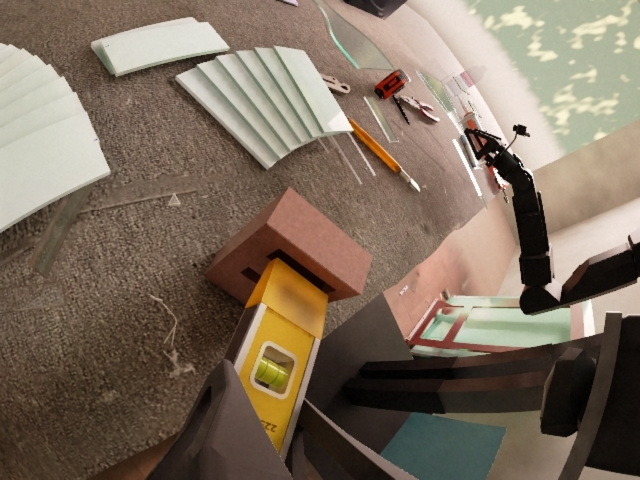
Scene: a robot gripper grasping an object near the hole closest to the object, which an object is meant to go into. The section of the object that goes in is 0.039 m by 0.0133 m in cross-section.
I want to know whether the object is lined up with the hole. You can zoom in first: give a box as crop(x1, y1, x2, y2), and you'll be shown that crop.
crop(180, 200, 410, 430)
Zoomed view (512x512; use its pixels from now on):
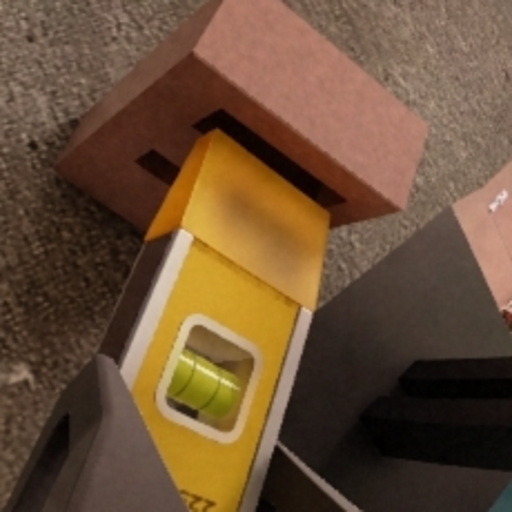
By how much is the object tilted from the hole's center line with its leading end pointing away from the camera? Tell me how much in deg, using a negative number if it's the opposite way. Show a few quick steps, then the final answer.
If it were straight, the object would be seen about 63° from end-on
It's seen about 56° from end-on
Its back end leans 63 - 56 = 7° towards the camera, so its leading end points away from the camera
Final answer: 7
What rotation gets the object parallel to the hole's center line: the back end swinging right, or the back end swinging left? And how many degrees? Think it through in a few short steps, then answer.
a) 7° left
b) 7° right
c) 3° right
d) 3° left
Leading end at x=266, y=176
50 mm back along its center line: x=200, y=357
If it were straight, that would be at x=185, y=358
The difference has a component of 12.5 px right
At about 4.63 px/mm, that's 12.5 / 4.63 = 2.7 mm
Its back end leans asin(2.7 / 50) = 3° that way, so its leading end points left
Final answer: d
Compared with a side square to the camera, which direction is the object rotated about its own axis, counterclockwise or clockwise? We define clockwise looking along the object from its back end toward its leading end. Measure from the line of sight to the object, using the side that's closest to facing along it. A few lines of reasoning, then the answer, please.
Across its leading end, its midline runs from x=207, y=131 to x=320, y=217
Square to the camera, that would run from x=194, y=149 to x=339, y=203
So it's rolled about 28° clockwise
Final answer: clockwise
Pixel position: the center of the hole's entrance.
x=270, y=164
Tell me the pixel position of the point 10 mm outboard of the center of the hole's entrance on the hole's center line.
x=255, y=197
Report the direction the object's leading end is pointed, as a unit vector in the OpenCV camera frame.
[0.25, -0.70, 0.67]
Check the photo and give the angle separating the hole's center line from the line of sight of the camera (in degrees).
62°
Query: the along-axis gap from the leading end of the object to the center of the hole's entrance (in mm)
2.9 mm
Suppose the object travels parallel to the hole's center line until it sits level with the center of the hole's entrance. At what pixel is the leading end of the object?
x=270, y=167
